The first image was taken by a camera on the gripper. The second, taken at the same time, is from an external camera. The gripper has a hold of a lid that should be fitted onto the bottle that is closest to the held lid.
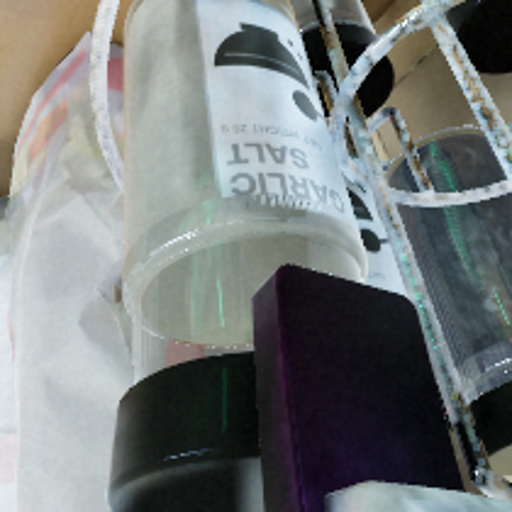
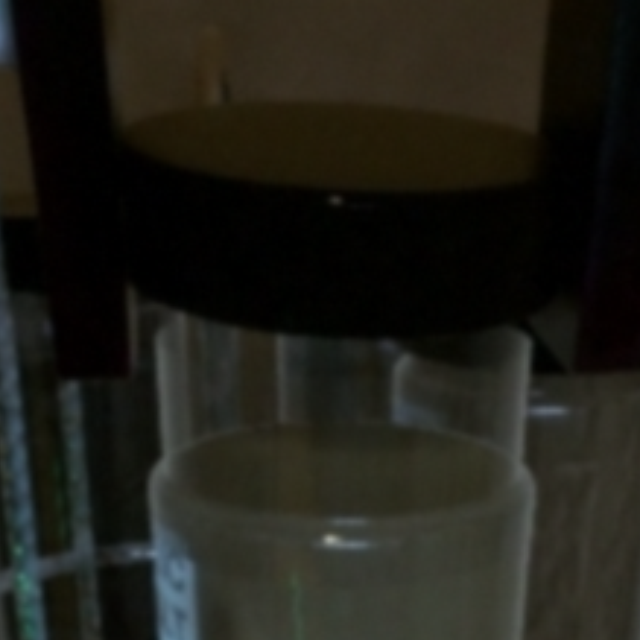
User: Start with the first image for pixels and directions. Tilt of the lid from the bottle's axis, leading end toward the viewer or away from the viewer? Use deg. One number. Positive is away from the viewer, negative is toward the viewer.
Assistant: 2.9
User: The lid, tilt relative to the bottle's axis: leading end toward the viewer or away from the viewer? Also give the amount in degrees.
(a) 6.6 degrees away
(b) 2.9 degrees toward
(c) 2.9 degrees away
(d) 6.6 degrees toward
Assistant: c
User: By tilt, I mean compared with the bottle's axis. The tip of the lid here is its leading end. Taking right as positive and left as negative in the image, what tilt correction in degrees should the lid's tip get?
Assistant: -6.8°
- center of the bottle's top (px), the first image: (248, 298)
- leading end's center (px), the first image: (267, 419)
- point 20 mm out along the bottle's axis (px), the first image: (265, 416)
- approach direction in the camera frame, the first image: [-0.12, -0.74, 0.67]
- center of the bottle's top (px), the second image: (342, 463)
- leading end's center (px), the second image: (340, 269)
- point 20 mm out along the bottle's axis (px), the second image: (343, 274)
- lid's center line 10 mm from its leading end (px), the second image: (344, 165)
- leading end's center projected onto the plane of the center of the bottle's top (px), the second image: (340, 463)
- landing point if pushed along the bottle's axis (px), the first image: (249, 297)
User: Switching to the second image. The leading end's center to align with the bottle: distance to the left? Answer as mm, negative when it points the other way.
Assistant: 0
